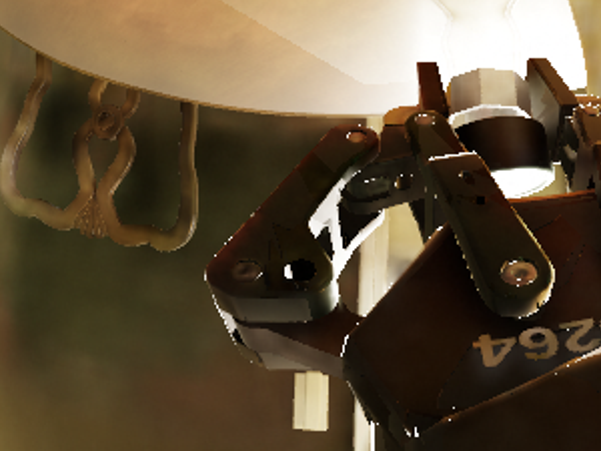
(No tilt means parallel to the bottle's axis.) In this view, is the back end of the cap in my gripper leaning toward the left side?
No
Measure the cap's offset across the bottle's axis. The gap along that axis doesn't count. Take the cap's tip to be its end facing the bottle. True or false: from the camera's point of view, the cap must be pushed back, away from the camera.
True
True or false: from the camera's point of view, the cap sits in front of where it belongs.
True
